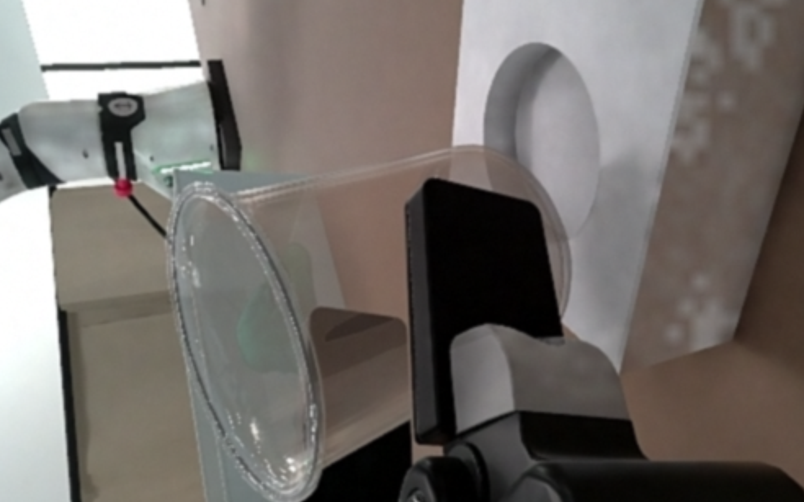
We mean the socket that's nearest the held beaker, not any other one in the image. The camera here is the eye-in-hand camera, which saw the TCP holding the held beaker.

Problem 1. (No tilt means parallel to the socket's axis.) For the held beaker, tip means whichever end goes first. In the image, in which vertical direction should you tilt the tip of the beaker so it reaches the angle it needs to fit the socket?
Down
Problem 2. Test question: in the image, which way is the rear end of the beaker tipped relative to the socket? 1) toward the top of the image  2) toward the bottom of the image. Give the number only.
2
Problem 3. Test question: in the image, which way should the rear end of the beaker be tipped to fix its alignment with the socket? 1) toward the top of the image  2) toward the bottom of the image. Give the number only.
1
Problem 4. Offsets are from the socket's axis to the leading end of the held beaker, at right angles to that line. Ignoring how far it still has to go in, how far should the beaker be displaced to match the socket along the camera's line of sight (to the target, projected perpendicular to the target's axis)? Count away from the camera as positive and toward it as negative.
+12 mm
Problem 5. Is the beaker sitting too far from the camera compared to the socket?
No
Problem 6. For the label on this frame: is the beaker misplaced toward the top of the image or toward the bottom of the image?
Bottom
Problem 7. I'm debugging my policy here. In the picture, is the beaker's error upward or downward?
Downward
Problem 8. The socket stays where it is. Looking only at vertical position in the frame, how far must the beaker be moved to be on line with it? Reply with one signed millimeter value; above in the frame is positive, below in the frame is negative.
+21 mm
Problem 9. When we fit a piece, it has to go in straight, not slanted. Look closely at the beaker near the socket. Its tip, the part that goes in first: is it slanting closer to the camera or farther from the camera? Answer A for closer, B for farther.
B
